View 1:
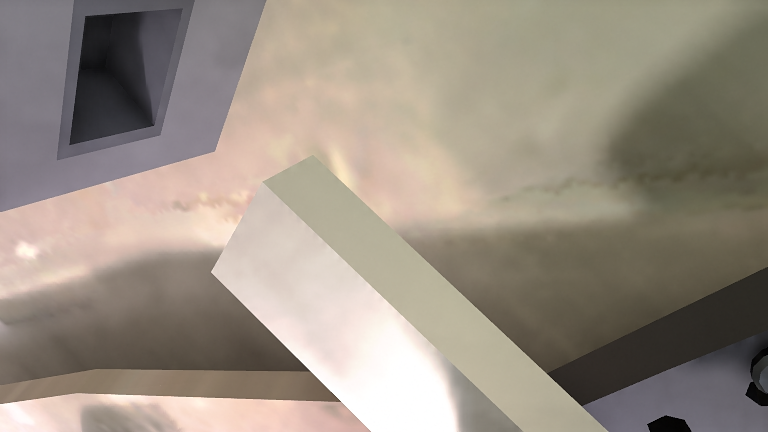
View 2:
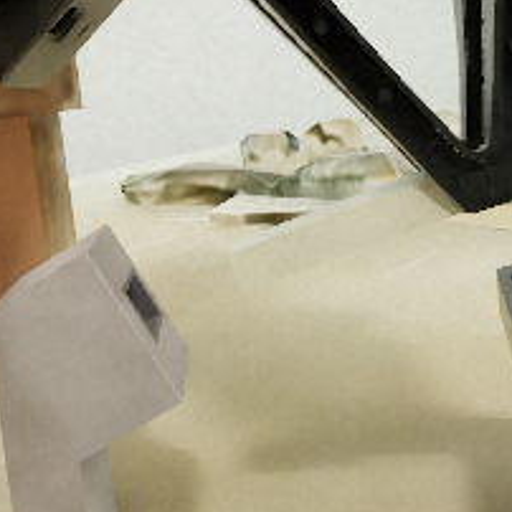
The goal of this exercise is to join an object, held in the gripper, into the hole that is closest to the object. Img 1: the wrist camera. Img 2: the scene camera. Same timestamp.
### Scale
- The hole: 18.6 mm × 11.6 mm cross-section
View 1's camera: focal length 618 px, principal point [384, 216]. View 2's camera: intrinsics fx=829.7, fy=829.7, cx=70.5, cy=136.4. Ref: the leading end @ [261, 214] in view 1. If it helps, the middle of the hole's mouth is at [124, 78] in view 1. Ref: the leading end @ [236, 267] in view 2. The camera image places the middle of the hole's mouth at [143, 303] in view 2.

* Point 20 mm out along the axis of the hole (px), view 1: [222, 195]
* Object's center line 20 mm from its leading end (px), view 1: [387, 336]
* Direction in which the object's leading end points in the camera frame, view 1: [-0.73, -0.68, 0.11]
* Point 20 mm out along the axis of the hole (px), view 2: [215, 259]
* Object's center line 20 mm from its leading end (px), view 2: [319, 235]
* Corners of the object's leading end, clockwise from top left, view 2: [230, 243], [245, 278], [242, 293], [225, 255]
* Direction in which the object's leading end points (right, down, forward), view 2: [-0.89, 0.39, 0.25]
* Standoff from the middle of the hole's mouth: 23.2 mm
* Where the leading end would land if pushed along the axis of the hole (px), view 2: [151, 317]
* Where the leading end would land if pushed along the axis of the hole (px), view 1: [149, 83]

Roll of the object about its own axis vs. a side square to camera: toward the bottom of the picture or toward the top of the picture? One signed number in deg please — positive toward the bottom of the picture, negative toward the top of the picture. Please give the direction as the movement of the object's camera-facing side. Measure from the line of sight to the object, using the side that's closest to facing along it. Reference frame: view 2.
+9

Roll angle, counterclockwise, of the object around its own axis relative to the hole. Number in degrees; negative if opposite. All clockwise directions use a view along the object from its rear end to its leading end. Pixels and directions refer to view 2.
-4

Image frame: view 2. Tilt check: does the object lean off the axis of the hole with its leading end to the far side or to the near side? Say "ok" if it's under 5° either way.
ok

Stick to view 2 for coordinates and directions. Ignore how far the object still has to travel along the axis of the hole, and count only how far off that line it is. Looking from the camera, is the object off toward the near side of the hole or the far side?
Near side

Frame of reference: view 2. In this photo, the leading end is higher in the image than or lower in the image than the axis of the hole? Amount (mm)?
3.8 mm lower

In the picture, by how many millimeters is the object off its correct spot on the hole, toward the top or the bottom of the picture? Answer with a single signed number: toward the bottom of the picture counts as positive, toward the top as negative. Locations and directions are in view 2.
+3.8 mm

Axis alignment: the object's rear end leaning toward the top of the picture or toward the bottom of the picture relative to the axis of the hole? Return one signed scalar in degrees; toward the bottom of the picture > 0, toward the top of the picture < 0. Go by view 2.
+10

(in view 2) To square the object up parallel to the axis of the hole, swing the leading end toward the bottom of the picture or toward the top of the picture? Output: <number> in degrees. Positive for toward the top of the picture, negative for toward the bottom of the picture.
-10

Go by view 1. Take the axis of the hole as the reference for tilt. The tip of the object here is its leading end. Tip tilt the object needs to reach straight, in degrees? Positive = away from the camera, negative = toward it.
+9°

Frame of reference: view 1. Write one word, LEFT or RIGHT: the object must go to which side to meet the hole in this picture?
LEFT

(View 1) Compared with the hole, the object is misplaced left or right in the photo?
Right
